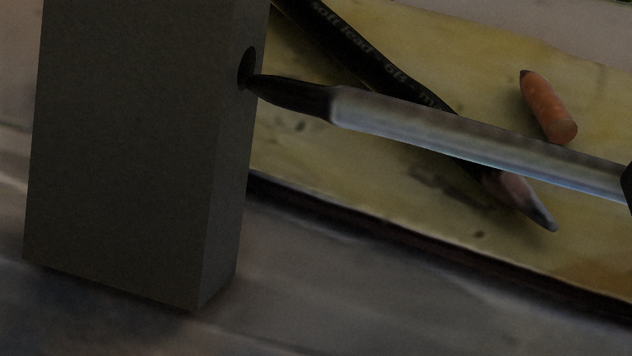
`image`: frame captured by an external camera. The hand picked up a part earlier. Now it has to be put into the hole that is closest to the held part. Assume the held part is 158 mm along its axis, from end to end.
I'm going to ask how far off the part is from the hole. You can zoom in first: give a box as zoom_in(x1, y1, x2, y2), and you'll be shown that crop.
zoom_in(170, 0, 380, 210)
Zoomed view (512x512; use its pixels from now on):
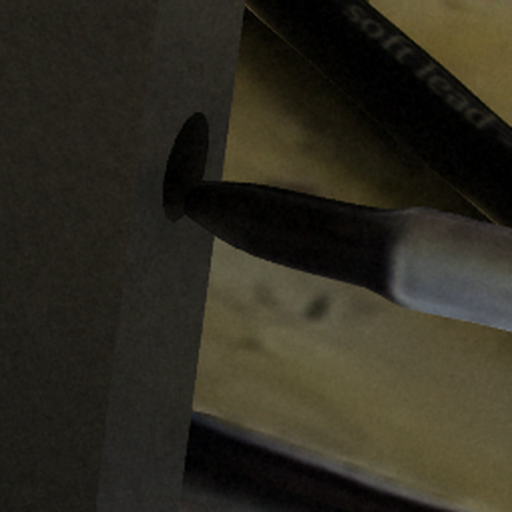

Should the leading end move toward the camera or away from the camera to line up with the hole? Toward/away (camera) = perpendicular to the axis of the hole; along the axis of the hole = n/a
Away

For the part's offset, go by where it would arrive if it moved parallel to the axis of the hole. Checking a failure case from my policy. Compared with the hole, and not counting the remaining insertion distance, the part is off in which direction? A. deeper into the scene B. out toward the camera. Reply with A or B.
B

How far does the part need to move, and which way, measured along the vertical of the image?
2.7 mm toward the top
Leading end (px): [188, 198]
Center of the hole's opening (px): [185, 168]
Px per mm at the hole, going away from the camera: 3.4
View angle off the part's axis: 70.1°
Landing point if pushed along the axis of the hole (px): [172, 193]
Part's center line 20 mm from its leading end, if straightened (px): [378, 250]
